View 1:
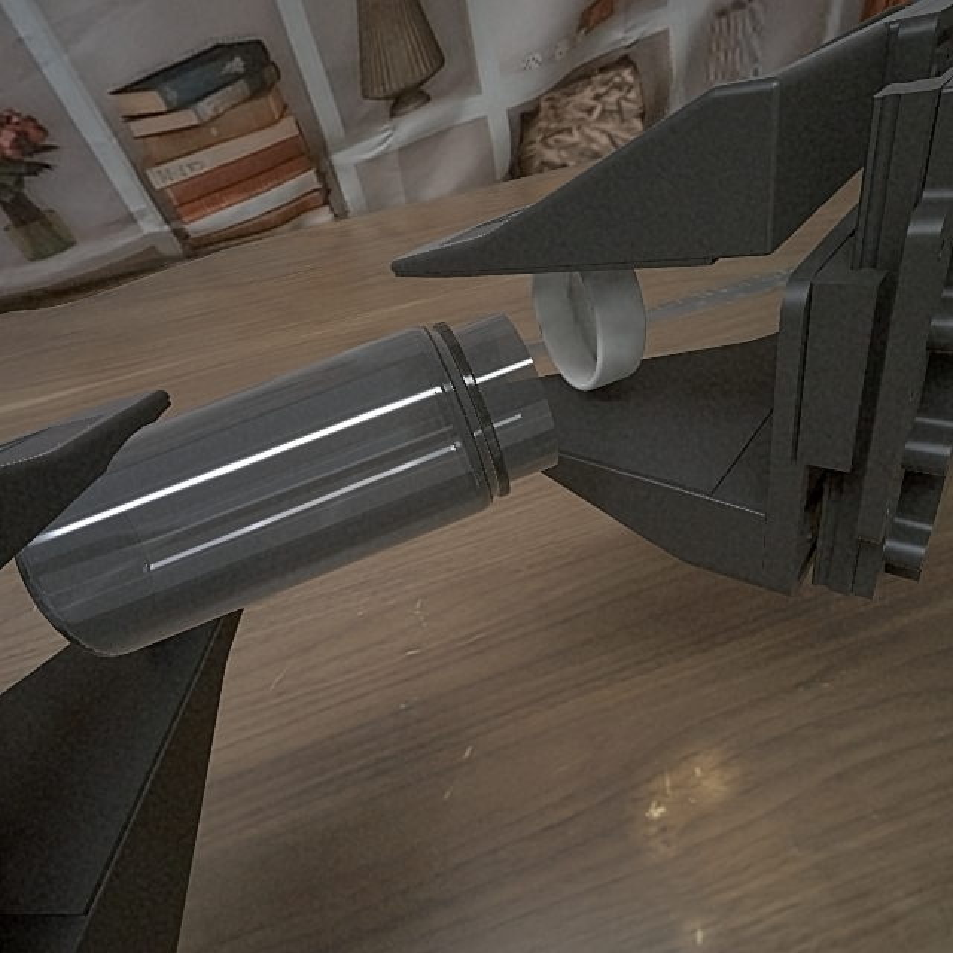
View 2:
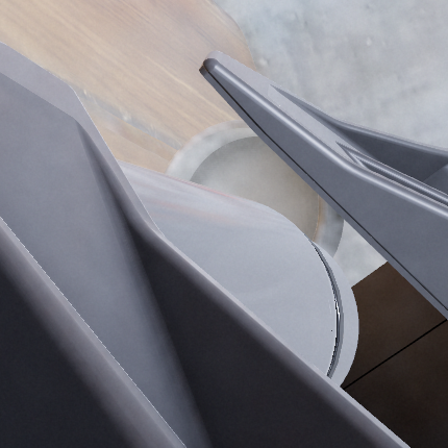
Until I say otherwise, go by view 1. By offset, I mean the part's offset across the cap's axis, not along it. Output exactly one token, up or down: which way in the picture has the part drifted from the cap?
down
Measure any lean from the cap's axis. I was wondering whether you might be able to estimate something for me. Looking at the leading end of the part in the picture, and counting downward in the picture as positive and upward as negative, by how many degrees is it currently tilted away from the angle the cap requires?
-2°
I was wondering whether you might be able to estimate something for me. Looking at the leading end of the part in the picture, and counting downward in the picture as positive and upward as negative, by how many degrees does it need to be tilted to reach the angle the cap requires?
+2°
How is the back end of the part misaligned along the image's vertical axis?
Tilted down
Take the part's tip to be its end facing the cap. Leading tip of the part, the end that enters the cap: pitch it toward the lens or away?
Away
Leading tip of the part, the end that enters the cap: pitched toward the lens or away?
Toward the lens
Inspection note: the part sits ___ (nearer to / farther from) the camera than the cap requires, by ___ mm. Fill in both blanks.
Nearer to, 22.9 mm
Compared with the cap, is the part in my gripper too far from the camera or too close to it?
It's too close to the camera.
